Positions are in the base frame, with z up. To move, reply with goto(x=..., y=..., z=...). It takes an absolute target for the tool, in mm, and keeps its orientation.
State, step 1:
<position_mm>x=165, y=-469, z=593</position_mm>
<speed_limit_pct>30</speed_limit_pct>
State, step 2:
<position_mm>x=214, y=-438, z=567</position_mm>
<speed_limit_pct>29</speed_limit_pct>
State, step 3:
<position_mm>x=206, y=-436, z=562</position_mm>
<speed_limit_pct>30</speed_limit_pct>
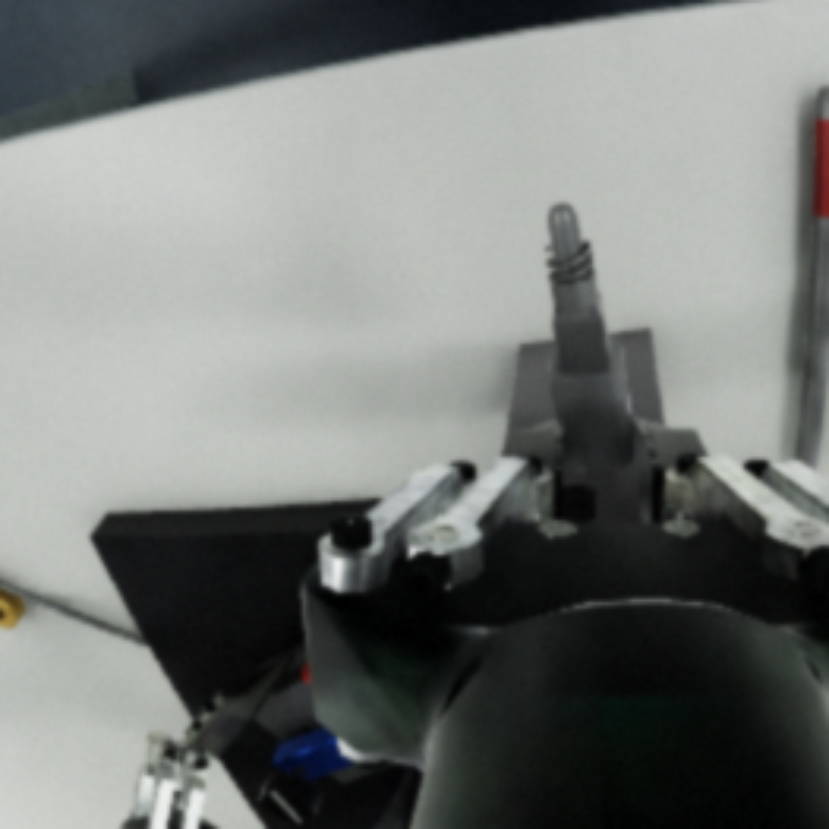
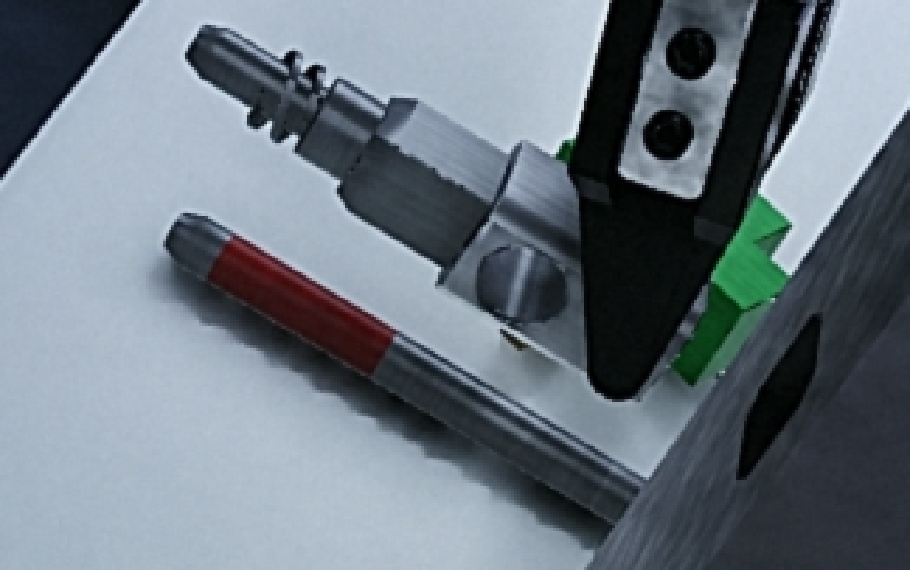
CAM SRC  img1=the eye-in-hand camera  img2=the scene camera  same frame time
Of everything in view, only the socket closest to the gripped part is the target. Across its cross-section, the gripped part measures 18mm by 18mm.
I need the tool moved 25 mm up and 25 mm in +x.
goto(x=231, y=-436, z=587)
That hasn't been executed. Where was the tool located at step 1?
x=165, y=-469, z=593
